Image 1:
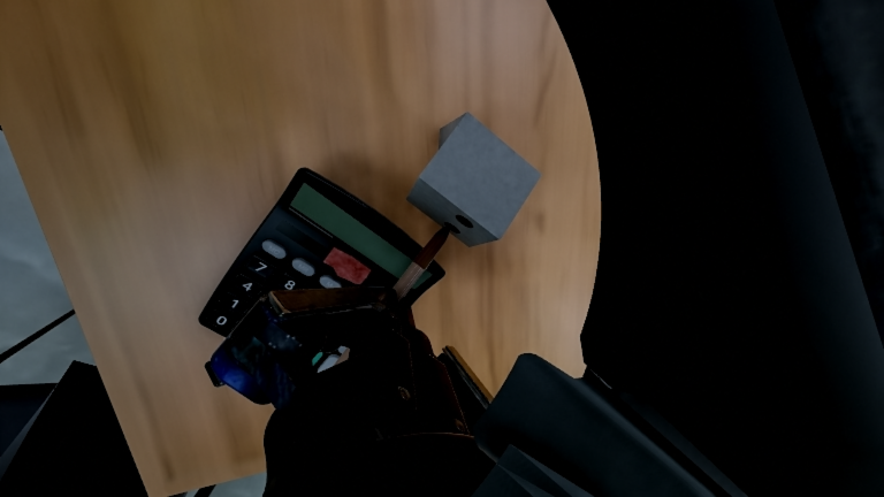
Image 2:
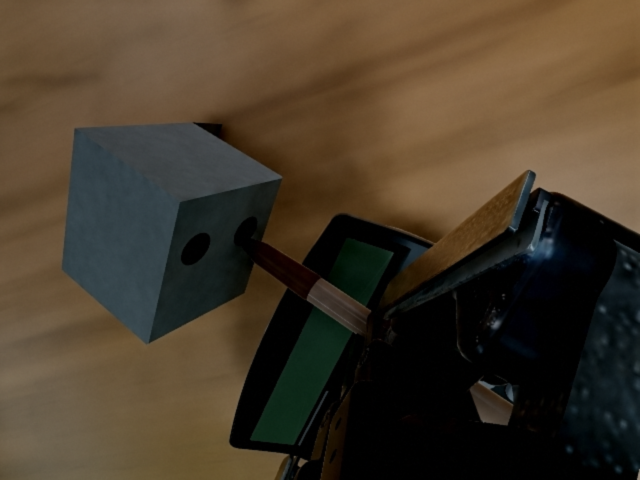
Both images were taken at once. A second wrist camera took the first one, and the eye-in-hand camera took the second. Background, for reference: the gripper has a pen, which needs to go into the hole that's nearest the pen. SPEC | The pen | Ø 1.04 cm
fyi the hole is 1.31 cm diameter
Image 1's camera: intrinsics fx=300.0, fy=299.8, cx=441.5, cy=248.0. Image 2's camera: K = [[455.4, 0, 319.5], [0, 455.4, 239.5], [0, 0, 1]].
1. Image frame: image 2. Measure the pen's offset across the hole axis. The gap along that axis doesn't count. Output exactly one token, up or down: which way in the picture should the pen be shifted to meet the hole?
up
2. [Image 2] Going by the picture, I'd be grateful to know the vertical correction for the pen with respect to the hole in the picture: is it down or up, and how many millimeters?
Up, 3.6 mm
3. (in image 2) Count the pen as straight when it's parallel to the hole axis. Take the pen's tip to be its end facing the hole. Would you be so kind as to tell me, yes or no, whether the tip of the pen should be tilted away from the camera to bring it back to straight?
Yes
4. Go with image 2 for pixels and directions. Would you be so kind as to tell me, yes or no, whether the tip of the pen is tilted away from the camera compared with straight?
No
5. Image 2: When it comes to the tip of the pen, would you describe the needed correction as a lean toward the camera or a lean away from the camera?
Away
